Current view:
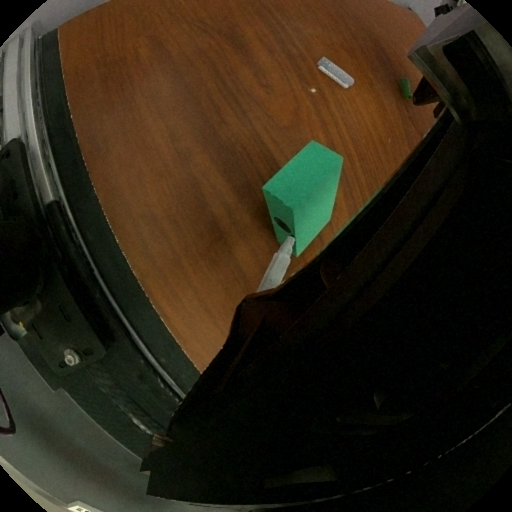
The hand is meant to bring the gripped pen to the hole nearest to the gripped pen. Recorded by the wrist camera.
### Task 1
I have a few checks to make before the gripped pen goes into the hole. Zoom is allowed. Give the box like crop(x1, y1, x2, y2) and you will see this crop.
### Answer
crop(230, 210, 340, 320)
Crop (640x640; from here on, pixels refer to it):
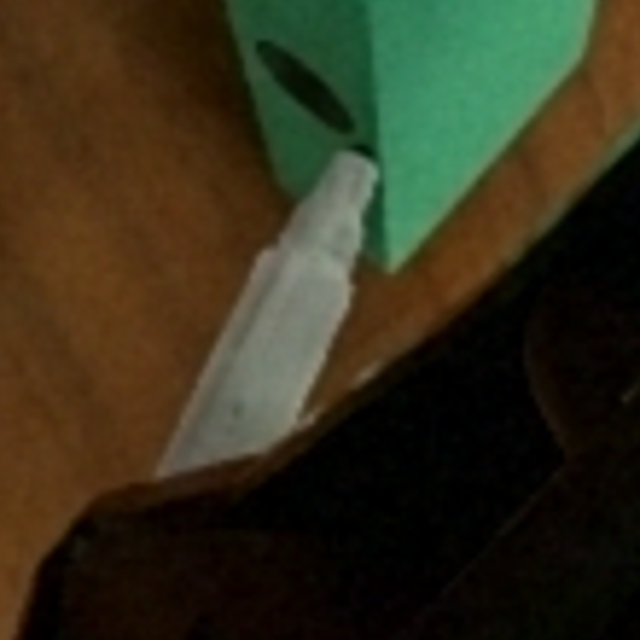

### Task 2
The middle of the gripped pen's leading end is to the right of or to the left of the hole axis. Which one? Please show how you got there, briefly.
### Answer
Leading end at [365, 145], hole at [304, 86]
Gap along the axis ≈ 2.4 mm
Pushed straight in, it lands at [380, 128]
Its miss has a component of 84.3 px to the right
Scale that way ≈ 9.51 px/mm
Offset = 84.3 / 9.51 = 8.9 mm
Answer: Right

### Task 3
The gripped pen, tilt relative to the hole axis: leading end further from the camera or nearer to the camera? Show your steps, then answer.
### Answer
If it were straight, the gripped pen would be seen about 75° from end-on
It's seen about 64° from end-on
Its rear end leans 75 - 64 = 11° nearer to the camera, so its leading end points further from the camera
Answer: Further

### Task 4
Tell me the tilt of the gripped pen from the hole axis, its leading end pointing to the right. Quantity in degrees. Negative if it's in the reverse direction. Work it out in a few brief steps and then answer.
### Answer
Leading end at [365, 145]
30 mm back along its center line: [244, 407]
If it were straight, that would be at [164, 363]
The difference has a component of 84.3 px to the right
At about 10.32 px/mm, that's 84.3 / 10.32 = 8.2 mm
Its rear end leans asin(8.2 / 30) = 16° that way, so its leading end points to the left
Answer: -16
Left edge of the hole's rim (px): [261, 48]
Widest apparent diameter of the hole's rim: 114 px
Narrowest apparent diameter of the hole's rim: 30 px
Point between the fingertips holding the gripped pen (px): [203, 505]
